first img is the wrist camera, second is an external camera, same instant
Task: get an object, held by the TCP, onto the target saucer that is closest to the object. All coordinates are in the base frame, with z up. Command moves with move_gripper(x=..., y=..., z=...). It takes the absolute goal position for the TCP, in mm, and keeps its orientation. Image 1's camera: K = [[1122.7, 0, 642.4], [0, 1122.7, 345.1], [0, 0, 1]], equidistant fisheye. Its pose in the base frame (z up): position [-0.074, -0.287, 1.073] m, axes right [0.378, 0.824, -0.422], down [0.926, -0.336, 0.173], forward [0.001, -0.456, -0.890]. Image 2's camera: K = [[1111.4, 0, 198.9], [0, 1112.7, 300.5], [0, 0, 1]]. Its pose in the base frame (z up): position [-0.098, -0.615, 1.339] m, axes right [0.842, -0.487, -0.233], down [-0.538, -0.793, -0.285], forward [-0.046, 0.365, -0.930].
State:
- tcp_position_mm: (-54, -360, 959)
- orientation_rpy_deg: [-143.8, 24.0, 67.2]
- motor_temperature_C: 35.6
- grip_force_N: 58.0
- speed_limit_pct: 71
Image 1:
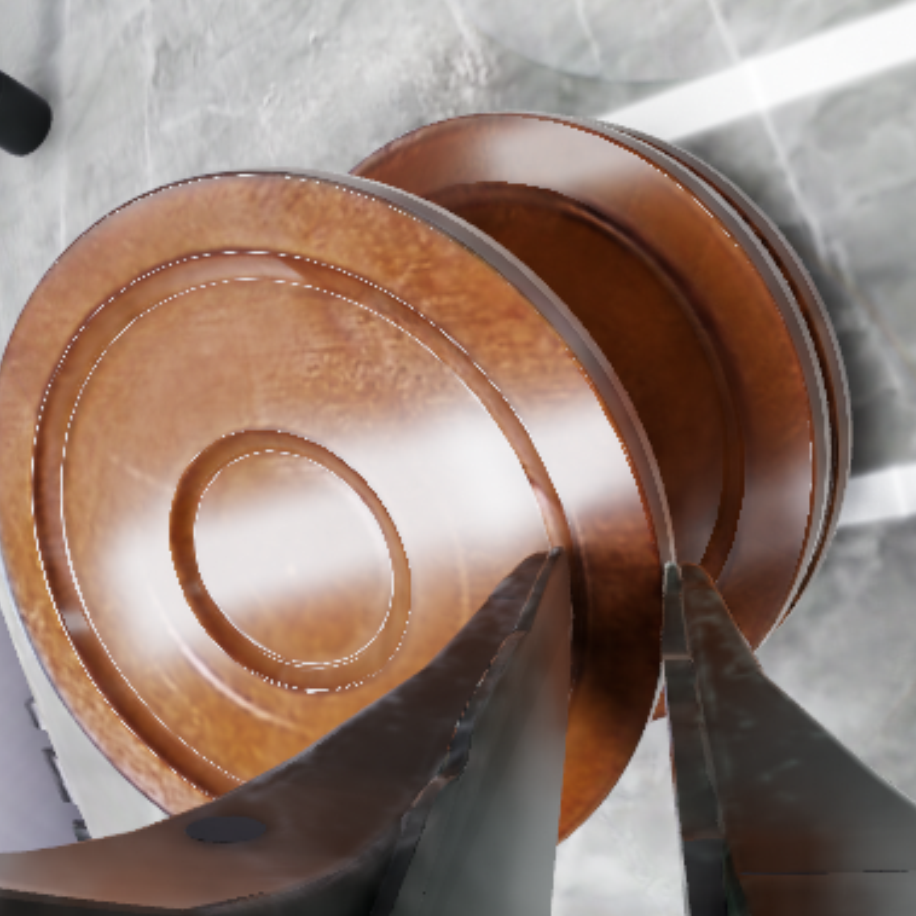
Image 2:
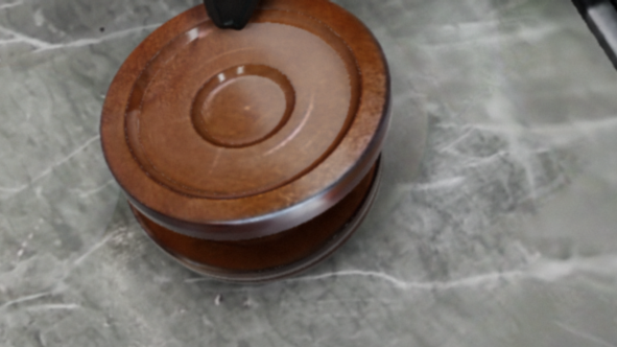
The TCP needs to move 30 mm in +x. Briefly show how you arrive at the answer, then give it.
Now at (-54, -360, 959)
Move by (30, 0, 0)
x: -54 + 30 = -24
y: -360 + 0 = -360
z: 959 + 0 = 959
=> move_gripper(x=-24, y=-360, z=959)
